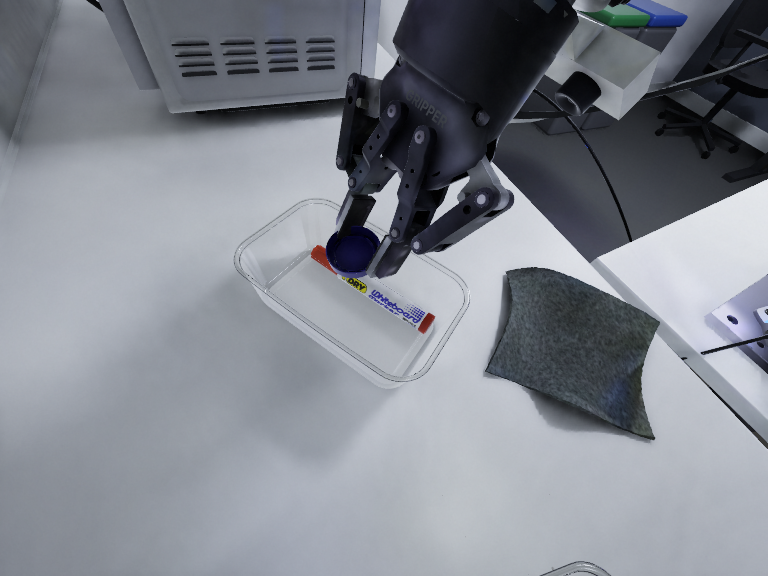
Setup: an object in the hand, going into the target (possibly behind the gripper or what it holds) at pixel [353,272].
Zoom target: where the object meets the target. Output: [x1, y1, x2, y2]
[110, 40, 560, 490]
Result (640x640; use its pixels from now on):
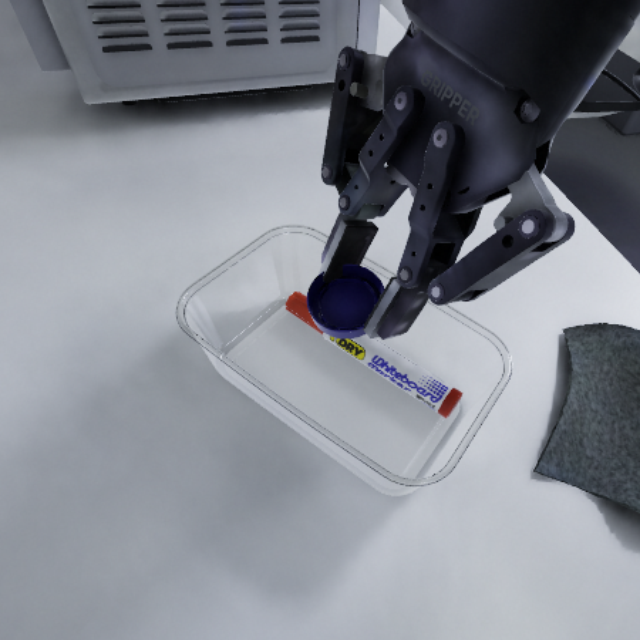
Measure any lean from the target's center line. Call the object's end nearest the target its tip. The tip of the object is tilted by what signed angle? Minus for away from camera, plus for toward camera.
-10°
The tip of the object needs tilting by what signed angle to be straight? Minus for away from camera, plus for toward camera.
+10°
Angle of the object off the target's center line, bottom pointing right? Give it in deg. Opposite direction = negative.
8
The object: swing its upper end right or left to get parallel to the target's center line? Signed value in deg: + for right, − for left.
8
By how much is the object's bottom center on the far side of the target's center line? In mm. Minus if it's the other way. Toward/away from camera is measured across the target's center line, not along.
7
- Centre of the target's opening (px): [346, 330]
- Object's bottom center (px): [347, 305]
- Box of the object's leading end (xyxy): [310, 274, 385, 339]
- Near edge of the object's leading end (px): [346, 339]
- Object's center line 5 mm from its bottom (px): [346, 301]
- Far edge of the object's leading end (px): [348, 274]
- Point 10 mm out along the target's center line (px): [346, 319]
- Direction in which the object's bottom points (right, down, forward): [0.02, 0.42, 0.91]
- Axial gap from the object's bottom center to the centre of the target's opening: 14 mm
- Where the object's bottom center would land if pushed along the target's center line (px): [346, 321]
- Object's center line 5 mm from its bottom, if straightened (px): [348, 299]
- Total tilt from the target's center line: 13°
